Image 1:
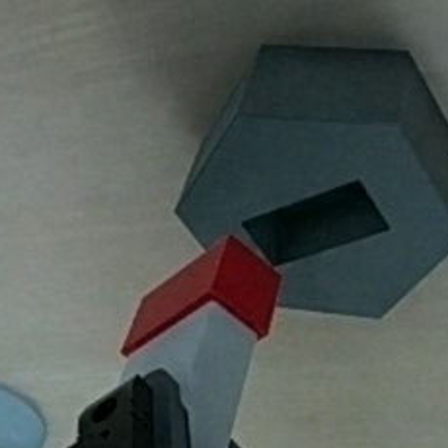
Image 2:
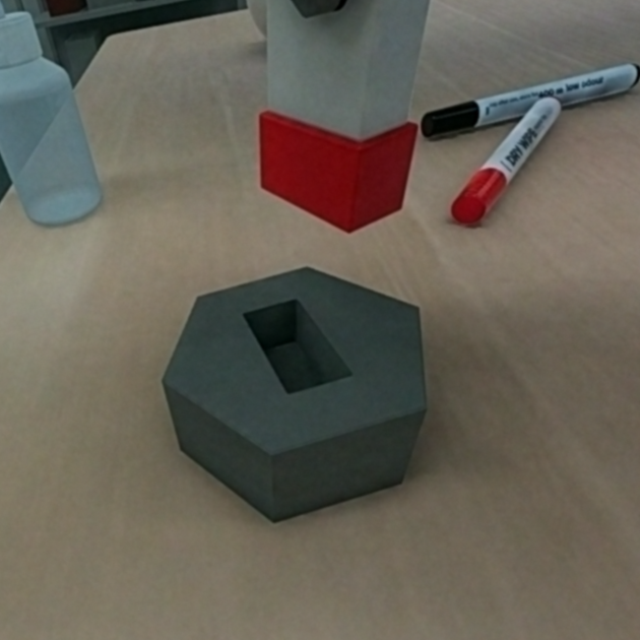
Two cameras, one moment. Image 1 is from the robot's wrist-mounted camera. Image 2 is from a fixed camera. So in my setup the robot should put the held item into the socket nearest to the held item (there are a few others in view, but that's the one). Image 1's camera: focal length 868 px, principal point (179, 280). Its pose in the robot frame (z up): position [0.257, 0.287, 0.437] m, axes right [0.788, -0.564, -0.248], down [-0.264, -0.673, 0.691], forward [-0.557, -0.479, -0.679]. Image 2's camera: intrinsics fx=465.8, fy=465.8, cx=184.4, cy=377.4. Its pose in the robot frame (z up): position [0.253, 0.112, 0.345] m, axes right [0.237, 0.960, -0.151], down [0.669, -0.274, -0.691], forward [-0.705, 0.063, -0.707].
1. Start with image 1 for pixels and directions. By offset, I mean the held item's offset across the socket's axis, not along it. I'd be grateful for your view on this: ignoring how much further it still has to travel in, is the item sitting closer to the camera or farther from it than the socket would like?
closer

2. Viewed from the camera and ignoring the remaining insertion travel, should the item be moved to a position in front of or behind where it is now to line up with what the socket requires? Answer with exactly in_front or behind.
behind

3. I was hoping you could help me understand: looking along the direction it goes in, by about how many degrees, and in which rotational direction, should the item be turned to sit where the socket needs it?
15.4° clockwise

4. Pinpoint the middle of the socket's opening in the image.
(313, 226)

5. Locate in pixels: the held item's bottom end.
(210, 286)

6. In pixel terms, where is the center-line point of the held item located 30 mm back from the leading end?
(181, 372)

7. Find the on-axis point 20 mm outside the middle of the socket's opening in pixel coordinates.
(303, 273)

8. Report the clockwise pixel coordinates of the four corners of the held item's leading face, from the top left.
(141, 297), (231, 231), (284, 275), (191, 335)

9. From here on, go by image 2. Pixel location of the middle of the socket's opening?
(292, 341)

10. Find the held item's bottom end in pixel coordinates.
(325, 198)

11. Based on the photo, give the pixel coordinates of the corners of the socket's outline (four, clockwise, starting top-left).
(241, 313), (297, 298), (354, 375), (287, 394)

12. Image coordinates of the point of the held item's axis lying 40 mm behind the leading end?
(339, 23)

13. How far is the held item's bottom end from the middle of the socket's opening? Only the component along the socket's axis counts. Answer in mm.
34.7 mm

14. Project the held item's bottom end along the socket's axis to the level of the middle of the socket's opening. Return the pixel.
(319, 298)

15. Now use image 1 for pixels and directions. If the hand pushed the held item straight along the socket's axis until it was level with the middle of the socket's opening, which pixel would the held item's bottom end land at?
(236, 203)

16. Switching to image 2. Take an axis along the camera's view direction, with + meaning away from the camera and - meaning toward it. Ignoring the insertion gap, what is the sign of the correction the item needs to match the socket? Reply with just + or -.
-
